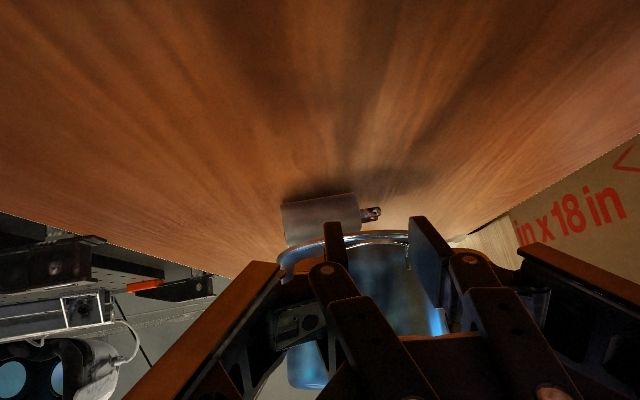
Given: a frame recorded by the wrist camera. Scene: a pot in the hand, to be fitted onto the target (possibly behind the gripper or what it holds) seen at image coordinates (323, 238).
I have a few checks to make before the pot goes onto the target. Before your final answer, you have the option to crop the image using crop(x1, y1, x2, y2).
crop(270, 120, 490, 340)
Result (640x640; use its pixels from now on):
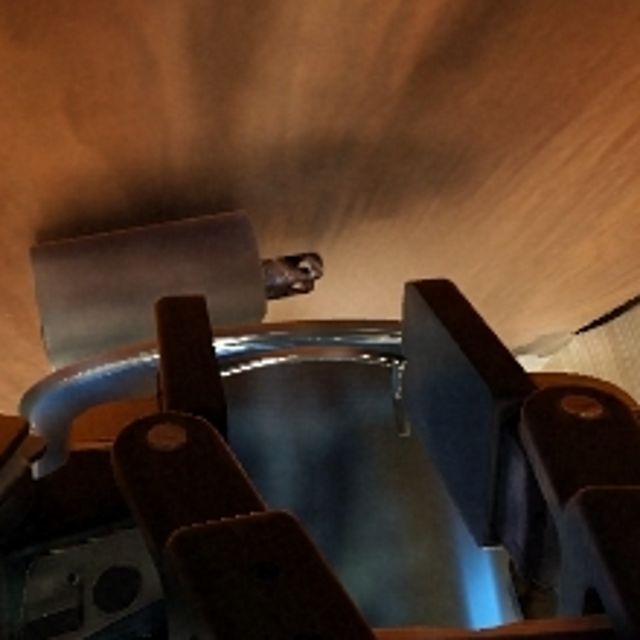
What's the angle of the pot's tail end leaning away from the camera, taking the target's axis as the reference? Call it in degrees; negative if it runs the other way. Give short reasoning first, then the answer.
If it were straight, the pot would be seen about 83° from end-on
It's seen about 77° from end-on
Its tail end leans 83 - 77 = 6° towards the camera, so its leading end points away from the camera
So: -6
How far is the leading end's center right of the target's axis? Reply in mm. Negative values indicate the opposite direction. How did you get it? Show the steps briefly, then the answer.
Leading end at x=255, y=389, target at x=155, y=346
Gap along the axis ≈ 14.9 mm
Pushed straight on, it lands at x=240, y=319
Its miss has a component of 89.1 px right
Scale that way ≈ 4.69 px/mm
Offset = 89.1 / 4.69 = 19.0 mm
So: 19.0
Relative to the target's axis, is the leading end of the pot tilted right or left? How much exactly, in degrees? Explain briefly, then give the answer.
Leading end at x=255, y=389
20 mm back along its center line: x=267, y=488
If it were straight, that would be at x=276, y=488
The difference has a component of 9.3 px left
At about 5.04 px/mm, that's 9.3 / 5.04 = 1.8 mm
Its tail end leans asin(1.8 / 20) = 5° that way, so its leading end points right
So: 5° right
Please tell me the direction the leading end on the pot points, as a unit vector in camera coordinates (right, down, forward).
[-0.08, -0.93, 0.37]
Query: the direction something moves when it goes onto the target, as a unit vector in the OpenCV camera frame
[-0.18, -0.94, 0.28]
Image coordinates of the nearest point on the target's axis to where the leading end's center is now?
x=167, y=413
